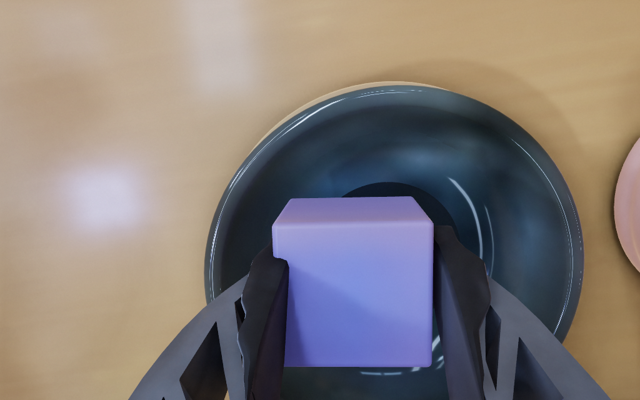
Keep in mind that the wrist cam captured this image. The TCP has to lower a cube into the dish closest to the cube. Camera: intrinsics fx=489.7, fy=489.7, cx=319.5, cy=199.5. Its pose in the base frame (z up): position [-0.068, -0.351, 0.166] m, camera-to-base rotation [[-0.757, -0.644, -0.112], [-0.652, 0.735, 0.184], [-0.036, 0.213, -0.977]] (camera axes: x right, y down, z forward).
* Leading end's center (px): (351, 255)
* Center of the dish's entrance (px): (393, 282)
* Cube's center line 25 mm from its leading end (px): (353, 291)
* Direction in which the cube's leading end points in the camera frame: [0.06, -0.17, 0.98]
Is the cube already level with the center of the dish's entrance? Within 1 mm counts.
Yes
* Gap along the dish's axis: 0.8 mm
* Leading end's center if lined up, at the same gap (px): (393, 283)
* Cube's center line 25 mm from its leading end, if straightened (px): (355, 296)
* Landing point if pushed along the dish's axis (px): (351, 253)
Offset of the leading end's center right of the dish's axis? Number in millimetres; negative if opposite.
-8.7
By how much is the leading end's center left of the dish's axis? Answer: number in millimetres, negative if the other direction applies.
8.7
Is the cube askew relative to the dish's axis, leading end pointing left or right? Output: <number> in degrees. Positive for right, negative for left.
1
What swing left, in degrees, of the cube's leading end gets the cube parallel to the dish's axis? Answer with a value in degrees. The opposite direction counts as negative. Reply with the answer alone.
1
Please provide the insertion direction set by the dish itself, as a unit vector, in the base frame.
[0.00, 0.00, -1.00]
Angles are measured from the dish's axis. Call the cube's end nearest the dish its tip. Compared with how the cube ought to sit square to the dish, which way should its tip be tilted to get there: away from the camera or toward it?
Toward it
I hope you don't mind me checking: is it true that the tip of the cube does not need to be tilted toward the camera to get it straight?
No
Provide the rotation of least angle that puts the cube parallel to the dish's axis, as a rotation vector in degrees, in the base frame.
[-1, -2, 0]
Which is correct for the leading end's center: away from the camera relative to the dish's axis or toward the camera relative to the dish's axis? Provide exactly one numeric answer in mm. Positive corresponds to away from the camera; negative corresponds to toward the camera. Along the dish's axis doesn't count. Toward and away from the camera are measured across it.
-9.2
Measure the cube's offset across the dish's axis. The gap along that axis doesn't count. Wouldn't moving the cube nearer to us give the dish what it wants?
No
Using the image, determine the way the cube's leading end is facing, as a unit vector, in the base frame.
[-0.04, 0.02, -1.00]
